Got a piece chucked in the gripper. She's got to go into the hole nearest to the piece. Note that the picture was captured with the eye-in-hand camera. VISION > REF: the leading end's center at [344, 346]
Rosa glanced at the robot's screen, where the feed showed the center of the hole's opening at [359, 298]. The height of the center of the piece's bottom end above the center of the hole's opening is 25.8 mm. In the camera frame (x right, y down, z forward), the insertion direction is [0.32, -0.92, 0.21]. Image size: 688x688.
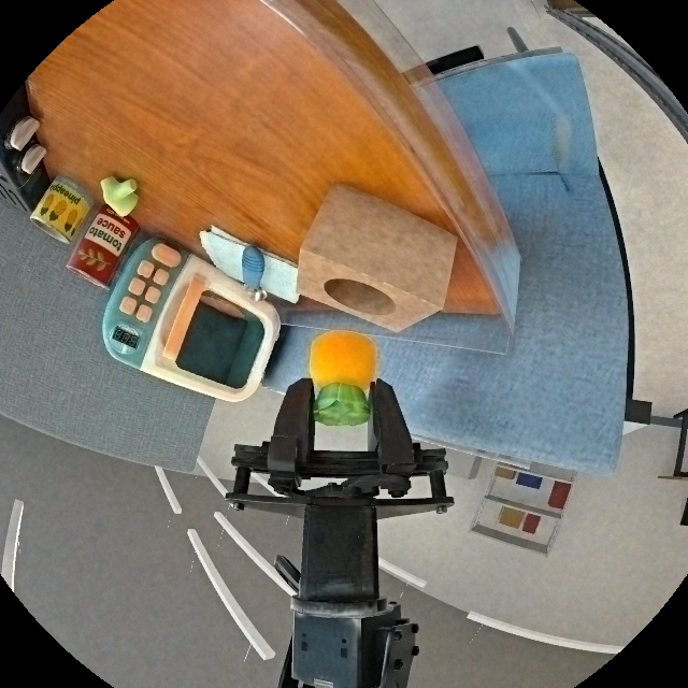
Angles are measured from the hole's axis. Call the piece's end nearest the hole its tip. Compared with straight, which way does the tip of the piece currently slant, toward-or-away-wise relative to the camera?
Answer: Away from the camera
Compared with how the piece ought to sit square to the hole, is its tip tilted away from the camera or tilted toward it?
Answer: Away from the camera
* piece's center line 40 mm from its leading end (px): [340, 415]
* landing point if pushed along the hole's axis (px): [358, 306]
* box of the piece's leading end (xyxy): [312, 329, 376, 361]
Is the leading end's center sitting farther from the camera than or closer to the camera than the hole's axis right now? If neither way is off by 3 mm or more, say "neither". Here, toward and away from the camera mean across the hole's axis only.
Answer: farther
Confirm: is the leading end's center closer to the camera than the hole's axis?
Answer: no
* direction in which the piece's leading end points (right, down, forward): [0.05, -0.87, 0.50]
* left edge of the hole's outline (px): [323, 286]
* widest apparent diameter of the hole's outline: 76 px
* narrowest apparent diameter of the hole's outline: 28 px
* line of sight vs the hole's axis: 68.4 degrees
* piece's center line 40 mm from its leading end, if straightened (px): [320, 413]
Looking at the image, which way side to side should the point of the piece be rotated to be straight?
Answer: Right
